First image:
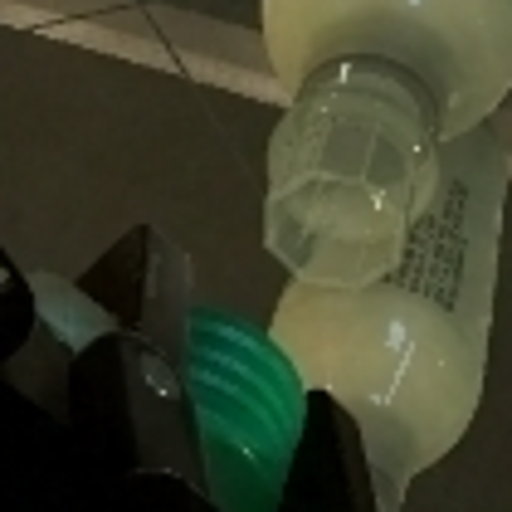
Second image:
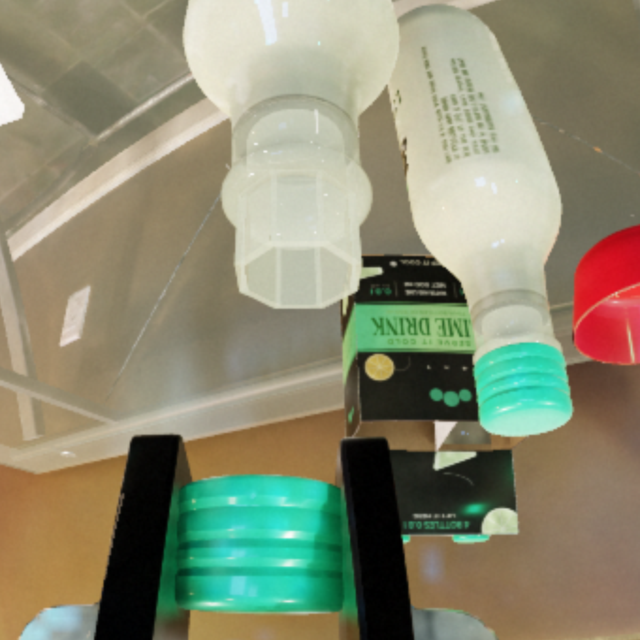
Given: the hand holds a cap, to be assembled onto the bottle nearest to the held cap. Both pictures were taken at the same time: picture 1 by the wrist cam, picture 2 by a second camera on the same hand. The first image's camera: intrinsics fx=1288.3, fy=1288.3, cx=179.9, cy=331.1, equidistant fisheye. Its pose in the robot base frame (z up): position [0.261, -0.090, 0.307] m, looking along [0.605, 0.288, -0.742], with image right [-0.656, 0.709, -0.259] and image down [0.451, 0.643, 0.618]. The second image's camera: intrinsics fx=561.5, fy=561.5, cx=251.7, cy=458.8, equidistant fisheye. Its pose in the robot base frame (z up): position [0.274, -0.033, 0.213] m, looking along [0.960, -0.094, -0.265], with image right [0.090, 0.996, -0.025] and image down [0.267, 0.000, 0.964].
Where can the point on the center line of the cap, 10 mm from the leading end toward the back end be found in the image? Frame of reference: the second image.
(261, 559)
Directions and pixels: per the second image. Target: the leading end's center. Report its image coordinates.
(262, 493)
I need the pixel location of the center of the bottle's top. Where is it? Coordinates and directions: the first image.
(333, 231)
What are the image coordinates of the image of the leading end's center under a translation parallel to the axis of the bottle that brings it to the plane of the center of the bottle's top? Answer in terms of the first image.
(258, 236)
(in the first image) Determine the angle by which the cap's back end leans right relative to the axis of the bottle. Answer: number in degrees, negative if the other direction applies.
0
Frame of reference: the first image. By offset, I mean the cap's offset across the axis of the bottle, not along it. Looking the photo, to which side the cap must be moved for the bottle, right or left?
Right
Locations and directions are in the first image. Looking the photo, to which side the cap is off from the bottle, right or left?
Left
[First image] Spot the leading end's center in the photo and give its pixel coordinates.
(202, 385)
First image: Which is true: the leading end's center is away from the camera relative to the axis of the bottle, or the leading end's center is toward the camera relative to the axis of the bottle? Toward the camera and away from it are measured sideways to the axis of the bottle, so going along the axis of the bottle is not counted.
away
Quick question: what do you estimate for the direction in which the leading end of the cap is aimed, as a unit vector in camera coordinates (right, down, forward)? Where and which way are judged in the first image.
[0.26, -0.62, 0.74]
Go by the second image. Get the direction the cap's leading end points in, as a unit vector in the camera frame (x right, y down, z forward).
[0.02, -0.96, 0.26]
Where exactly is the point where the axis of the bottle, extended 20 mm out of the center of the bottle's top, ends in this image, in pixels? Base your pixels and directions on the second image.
(299, 397)
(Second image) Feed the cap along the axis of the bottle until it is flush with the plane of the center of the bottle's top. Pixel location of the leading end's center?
(265, 307)
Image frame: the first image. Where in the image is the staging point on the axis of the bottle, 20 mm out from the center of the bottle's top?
(306, 321)
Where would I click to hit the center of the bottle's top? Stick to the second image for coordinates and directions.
(298, 277)
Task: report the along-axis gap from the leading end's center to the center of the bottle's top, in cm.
3.2 cm
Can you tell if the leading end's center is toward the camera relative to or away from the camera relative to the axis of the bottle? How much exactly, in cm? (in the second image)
away, 0.9 cm
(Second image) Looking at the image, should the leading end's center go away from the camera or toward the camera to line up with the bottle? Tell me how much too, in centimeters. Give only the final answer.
toward, 0.9 cm
